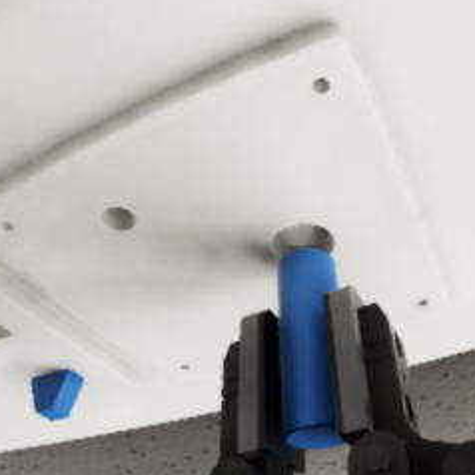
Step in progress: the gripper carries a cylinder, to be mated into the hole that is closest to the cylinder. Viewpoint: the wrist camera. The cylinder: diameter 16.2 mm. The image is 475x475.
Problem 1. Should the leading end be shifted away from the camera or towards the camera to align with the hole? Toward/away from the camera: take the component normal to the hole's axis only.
Towards
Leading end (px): [306, 266]
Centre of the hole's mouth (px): [302, 245]
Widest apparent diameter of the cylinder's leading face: 59 px
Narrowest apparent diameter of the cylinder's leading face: 36 px
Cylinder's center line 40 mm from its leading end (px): [316, 402]
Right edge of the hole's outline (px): [334, 243]
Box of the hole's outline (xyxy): [271, 224, 334, 265]
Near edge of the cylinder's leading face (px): [304, 247]
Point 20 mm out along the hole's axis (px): [307, 307]
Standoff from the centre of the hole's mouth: 4 mm
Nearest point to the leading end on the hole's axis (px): [303, 257]
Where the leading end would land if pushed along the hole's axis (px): [305, 254]
